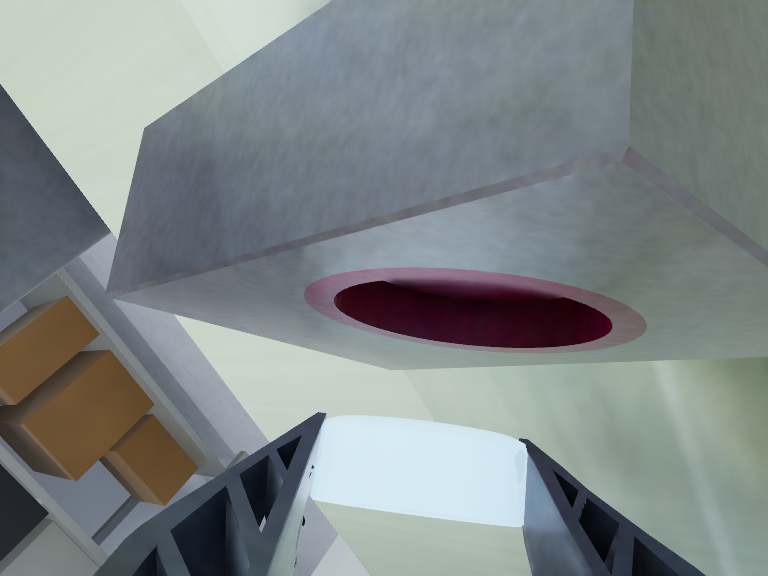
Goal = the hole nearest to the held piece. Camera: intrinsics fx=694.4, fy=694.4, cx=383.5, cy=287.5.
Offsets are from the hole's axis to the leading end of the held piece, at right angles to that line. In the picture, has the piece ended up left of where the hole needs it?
Yes
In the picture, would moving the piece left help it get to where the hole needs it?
No
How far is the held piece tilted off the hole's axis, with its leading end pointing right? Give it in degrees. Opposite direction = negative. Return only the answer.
0
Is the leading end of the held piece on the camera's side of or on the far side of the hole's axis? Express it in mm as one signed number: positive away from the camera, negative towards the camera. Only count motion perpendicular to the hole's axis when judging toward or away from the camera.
+21.7
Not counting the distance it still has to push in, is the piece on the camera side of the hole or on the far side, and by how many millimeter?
On the far side, 21.7 mm.
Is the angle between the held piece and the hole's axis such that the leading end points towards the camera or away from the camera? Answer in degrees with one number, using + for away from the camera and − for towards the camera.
+1
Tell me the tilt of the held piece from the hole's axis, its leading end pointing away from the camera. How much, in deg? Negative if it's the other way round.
+1
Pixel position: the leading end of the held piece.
[424, 430]
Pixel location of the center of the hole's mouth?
[469, 318]
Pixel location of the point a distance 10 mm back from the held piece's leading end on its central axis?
[417, 495]
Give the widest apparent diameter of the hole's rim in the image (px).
280 px
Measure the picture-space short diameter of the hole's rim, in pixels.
64 px
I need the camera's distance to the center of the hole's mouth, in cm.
9.3 cm
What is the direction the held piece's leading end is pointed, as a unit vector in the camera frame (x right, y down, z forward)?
[0.12, -0.95, 0.28]
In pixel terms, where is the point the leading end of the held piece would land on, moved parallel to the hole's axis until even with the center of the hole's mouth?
[433, 345]
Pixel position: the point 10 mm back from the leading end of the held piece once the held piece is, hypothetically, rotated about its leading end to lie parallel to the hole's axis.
[417, 495]
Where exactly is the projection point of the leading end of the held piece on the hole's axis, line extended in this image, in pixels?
[459, 422]
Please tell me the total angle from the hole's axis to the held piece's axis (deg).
1 degree
